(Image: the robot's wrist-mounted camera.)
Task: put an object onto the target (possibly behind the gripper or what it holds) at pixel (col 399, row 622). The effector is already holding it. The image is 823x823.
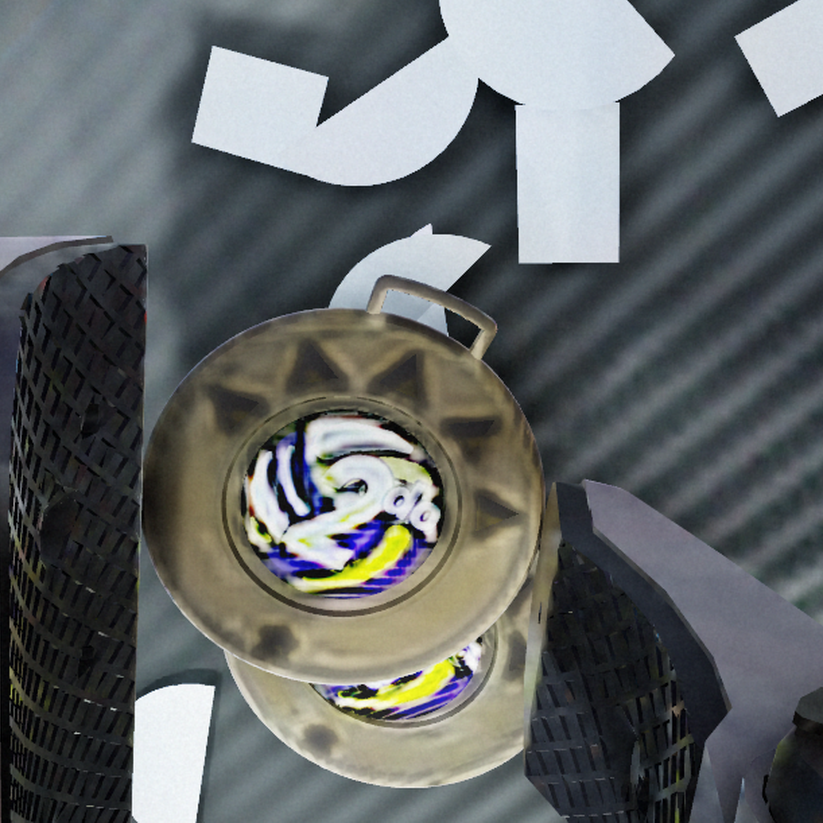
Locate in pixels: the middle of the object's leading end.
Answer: (349, 484)
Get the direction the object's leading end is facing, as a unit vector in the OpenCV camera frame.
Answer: [0.02, -0.25, 0.97]
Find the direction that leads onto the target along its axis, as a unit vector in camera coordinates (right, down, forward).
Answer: [0.17, -0.23, 0.96]
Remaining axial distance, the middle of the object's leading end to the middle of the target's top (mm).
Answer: 7.6 mm
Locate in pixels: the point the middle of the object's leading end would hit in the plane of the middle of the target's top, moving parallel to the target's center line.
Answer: (359, 454)
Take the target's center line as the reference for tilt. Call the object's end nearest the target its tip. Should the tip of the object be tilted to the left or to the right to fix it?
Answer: The tip should be tilted to the right.
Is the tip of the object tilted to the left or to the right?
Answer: The tip is tilted to the left.
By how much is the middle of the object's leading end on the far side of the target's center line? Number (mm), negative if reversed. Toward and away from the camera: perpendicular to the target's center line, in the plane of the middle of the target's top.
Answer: -17.2
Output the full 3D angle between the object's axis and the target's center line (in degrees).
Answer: 9
